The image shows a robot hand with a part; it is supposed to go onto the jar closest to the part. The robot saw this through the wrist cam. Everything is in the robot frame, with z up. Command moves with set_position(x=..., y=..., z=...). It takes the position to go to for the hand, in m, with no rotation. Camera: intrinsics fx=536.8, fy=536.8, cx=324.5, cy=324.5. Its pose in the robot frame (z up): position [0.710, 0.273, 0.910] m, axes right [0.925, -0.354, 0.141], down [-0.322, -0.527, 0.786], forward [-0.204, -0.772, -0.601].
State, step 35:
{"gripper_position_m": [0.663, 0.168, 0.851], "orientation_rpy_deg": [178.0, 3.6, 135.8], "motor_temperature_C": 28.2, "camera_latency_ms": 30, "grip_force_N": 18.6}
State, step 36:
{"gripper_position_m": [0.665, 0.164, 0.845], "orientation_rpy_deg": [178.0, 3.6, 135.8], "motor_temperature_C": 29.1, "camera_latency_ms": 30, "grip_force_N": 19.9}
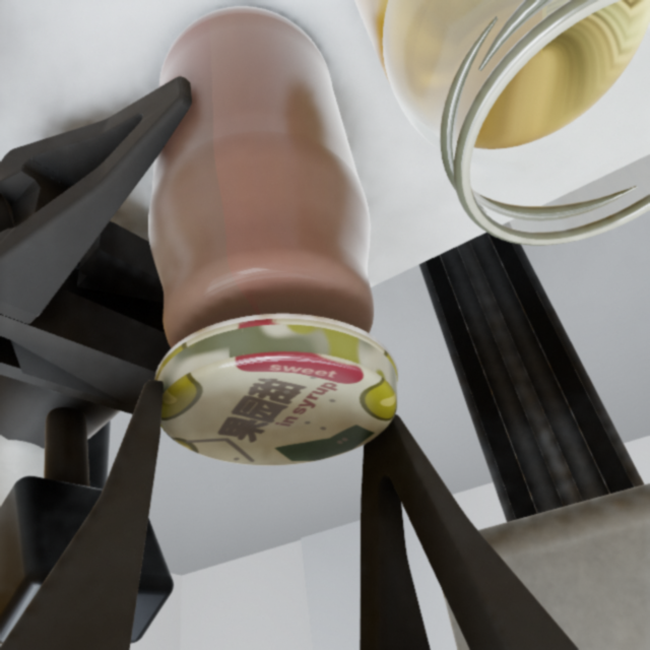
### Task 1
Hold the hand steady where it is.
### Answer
set_position(x=0.665, y=0.164, z=0.845)
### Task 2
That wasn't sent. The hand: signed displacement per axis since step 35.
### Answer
[0.002, -0.004, -0.006]
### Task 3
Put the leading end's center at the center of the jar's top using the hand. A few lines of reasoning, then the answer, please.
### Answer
Now at [0.665, 0.164, 0.845]
Move by [0.002, 0.005, -0.010]
x: 0.665 + 0.002 = 0.667
y: 0.164 + 0.005 = 0.169
z: 0.845 - 0.010 = 0.835
So: set_position(x=0.667, y=0.169, z=0.835)
